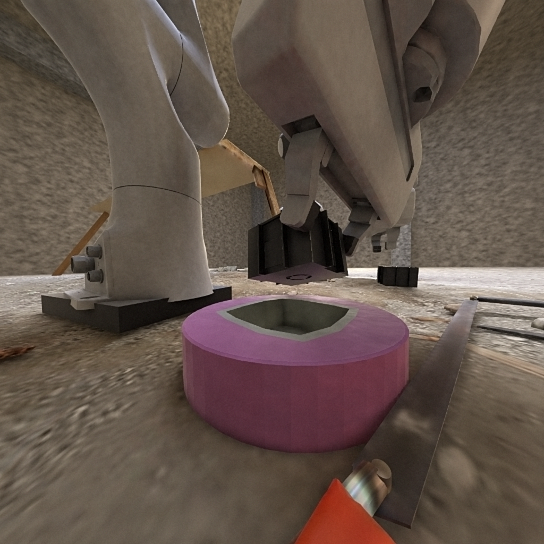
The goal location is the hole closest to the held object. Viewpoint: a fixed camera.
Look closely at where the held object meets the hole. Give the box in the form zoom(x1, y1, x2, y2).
zoom(190, 170, 420, 400)
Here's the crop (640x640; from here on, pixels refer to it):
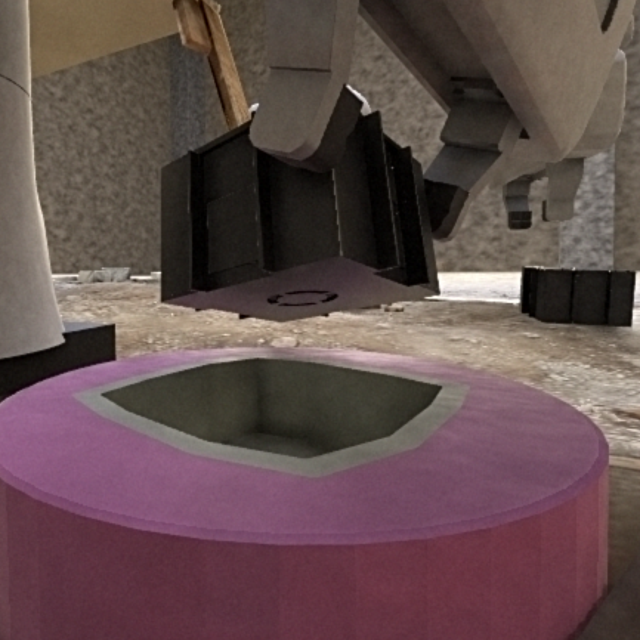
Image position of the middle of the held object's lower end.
(302, 298)
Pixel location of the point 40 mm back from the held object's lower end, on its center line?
(293, 182)
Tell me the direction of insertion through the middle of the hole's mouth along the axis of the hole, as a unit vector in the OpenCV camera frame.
[0.02, 1.00, 0.03]
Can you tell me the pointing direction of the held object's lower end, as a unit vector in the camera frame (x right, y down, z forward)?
[0.04, 0.97, -0.24]
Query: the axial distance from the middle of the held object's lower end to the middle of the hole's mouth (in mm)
22 mm
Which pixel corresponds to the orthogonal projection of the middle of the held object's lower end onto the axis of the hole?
(272, 305)
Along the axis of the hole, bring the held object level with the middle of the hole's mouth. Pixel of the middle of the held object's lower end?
(302, 369)
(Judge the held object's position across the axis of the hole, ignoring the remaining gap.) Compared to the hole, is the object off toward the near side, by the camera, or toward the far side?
Toward the far side, 27 mm.
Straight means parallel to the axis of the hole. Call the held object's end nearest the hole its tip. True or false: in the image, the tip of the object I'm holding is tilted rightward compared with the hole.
True
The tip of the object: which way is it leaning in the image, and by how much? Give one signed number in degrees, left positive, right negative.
-3°
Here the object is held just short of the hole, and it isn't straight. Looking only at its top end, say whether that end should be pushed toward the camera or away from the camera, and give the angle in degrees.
Toward the camera, 16°
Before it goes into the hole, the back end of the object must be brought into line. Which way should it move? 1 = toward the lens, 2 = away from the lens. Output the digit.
1
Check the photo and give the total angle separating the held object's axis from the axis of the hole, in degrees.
16°
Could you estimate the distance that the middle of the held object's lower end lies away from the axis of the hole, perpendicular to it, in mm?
28 mm
